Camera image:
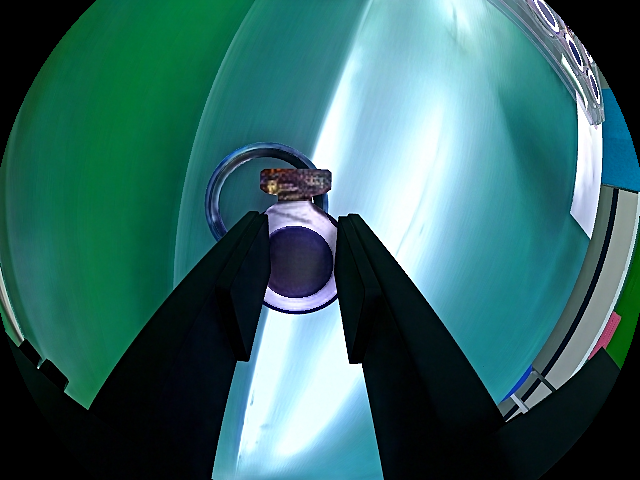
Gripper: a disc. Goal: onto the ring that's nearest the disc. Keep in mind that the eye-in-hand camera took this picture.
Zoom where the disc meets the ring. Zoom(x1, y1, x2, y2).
zoom(180, 80, 510, 410)
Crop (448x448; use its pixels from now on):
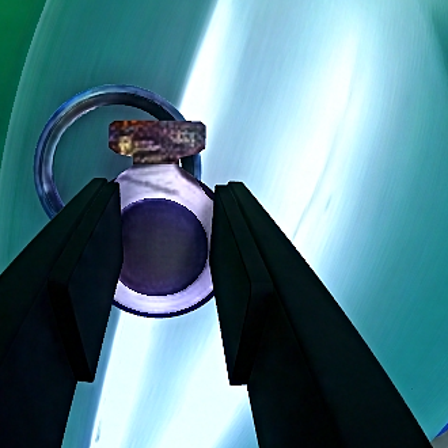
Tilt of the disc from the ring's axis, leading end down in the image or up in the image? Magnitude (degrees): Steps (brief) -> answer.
Leading end at [156, 222]
10 mm back along its center line: [153, 233]
If it were straight, that would be at [157, 234]
The difference has a component of 1.5 px up in the image
At about 3.95 px/mm, that's 1.5 / 3.95 = 0.4 mm
Its tail end leans asin(0.4 / 10) = 2° that way, so its leading end points down in the image
Answer: down, 2°
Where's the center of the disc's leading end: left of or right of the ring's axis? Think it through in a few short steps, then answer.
Leading end at [156, 222], ring at [114, 172]
Gap along the axis ≈ 5.2 mm
Pushed straight on, it lands at [156, 217]
Its miss has a component of 40.2 px right
Scale that way ≈ 3.53 px/mm
Offset = 40.2 / 3.53 = 11.4 mm
Answer: right
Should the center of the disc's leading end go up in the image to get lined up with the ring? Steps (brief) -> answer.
Leading end at [156, 222], ring at [114, 172]
Gap along the axis ≈ 5.2 mm
Pushed straight on, it lands at [156, 217]
Its miss has a component of 46.5 px down in the image
Scale that way ≈ 3.48 px/mm
Offset = 46.5 / 3.48 = 13.4 mm
Answer: yes
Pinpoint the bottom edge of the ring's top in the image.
[119, 255]
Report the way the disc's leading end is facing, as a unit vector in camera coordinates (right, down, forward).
[-0.05, -0.24, 0.97]
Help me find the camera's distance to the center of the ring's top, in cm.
8.6 cm
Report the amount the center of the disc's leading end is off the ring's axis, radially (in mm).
17.5 mm
